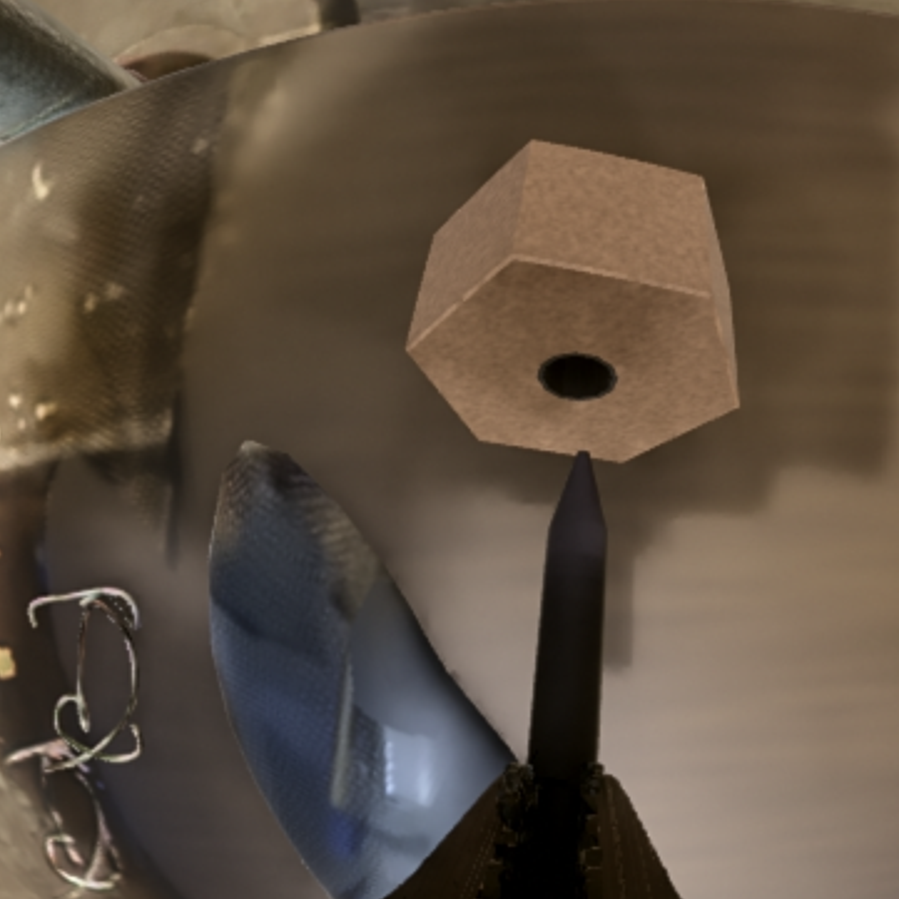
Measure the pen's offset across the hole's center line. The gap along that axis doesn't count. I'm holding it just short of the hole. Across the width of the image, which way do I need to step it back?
To the left.
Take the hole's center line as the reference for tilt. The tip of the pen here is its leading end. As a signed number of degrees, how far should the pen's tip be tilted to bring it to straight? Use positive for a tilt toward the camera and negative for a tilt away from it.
-8°
